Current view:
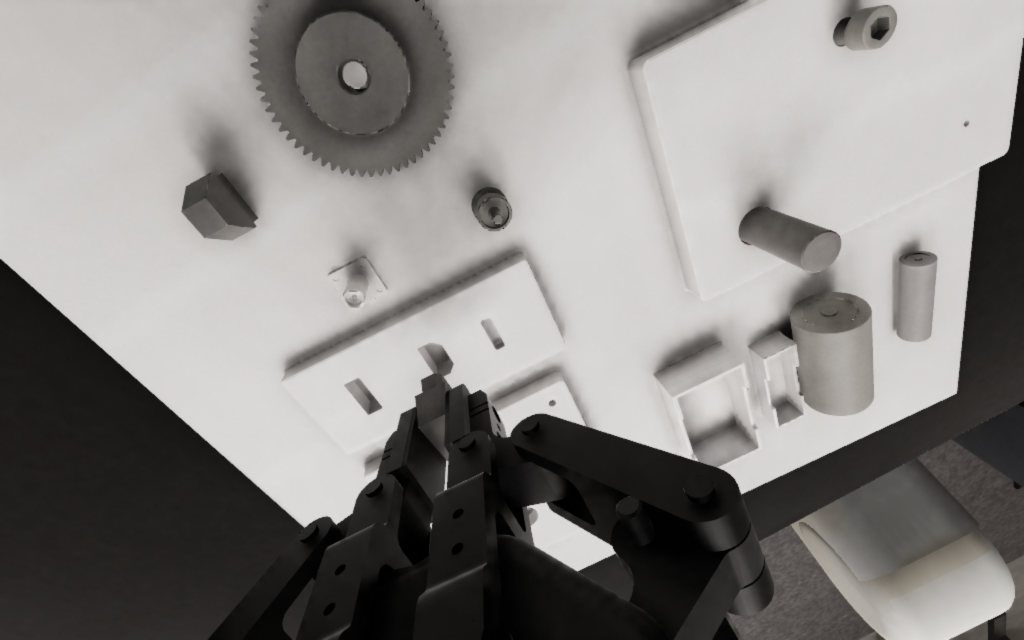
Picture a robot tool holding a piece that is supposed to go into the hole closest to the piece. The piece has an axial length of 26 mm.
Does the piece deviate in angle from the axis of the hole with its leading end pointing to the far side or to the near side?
near side
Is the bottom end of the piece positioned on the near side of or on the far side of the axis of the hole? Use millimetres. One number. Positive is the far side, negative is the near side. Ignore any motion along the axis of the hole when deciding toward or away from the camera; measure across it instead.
-1.7
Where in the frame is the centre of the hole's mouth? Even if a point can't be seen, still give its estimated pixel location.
(437, 359)
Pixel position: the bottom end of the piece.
(440, 388)
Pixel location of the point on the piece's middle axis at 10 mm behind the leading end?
(443, 406)
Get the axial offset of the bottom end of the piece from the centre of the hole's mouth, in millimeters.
24.7
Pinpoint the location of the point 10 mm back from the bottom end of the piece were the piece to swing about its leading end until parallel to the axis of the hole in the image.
(441, 404)
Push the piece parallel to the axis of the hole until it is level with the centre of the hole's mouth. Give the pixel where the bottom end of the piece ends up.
(437, 356)
